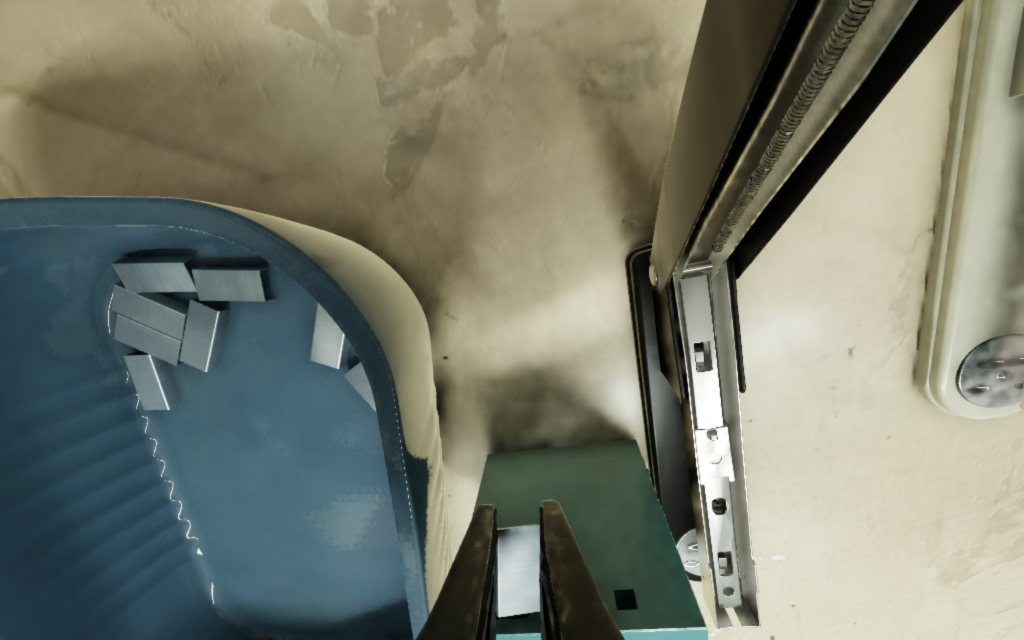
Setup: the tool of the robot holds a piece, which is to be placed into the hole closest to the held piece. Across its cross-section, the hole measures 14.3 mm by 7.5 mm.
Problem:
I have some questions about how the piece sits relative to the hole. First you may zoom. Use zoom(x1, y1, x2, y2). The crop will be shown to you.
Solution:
zoom(400, 430, 610, 640)
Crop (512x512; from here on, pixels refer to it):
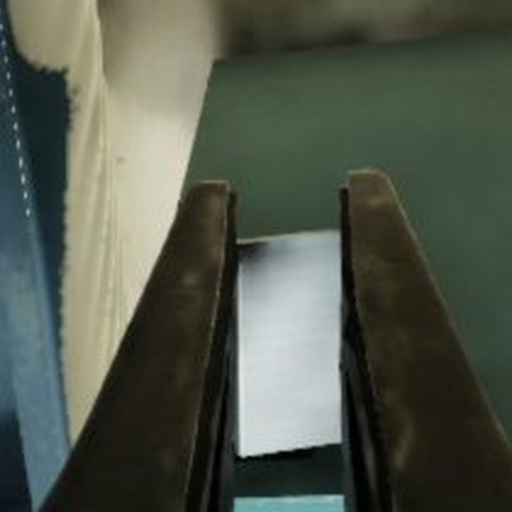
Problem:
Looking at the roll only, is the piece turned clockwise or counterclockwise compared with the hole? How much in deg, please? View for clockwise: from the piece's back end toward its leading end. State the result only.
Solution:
Counterclockwise, 14 degrees
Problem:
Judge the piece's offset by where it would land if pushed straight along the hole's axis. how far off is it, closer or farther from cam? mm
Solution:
closer, 3 mm
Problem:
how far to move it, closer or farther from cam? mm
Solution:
farther, 3 mm
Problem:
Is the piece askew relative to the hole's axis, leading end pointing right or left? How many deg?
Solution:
Left, 10 degrees
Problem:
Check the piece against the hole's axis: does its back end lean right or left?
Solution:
Right
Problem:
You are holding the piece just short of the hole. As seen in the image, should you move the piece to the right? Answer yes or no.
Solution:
No
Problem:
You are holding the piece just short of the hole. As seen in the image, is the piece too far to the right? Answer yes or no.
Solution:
Yes
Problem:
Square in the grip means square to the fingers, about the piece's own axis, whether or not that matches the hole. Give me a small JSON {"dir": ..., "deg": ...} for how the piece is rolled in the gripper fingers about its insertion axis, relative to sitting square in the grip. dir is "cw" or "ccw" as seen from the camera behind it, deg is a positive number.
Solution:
{"dir": "ccw", "deg": 9}
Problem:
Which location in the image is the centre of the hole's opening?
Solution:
(253, 426)
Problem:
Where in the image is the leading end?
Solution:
(292, 421)
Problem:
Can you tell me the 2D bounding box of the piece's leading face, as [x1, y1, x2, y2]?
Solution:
[230, 387, 356, 457]
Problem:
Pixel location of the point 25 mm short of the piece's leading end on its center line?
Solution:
(291, 226)
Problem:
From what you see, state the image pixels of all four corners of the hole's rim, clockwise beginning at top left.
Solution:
(197, 397), (317, 391), (314, 458), (185, 464)
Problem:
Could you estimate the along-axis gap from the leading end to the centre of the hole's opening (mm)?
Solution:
3 mm
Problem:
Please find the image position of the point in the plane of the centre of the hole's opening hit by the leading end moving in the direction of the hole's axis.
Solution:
(297, 442)
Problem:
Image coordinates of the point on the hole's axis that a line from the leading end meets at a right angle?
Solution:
(248, 405)
